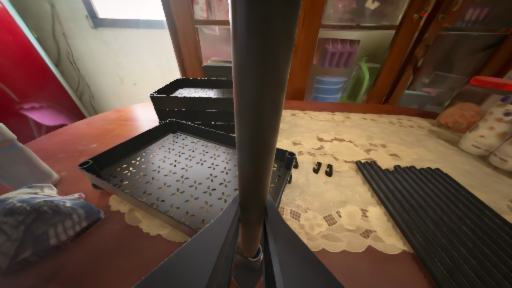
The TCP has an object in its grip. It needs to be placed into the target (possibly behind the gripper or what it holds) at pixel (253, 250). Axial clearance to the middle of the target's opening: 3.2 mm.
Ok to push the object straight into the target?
Not yet. Swing the object's rear end 5° away from the camera, pivoting on its bottom. Shift the object 4 mm right and 1 mm away from the camera. Then push it straight in.

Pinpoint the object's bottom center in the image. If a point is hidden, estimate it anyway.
x=249, y=249

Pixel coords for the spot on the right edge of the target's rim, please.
x=260, y=250

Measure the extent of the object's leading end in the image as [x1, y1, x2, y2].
[243, 242, 256, 258]

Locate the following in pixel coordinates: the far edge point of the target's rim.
x=253, y=242

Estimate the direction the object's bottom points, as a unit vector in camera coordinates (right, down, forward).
[-0.05, 0.76, 0.65]

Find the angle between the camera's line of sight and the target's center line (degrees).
20°

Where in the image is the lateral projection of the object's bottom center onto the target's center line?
x=253, y=249

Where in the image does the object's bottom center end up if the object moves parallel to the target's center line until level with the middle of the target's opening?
x=249, y=251
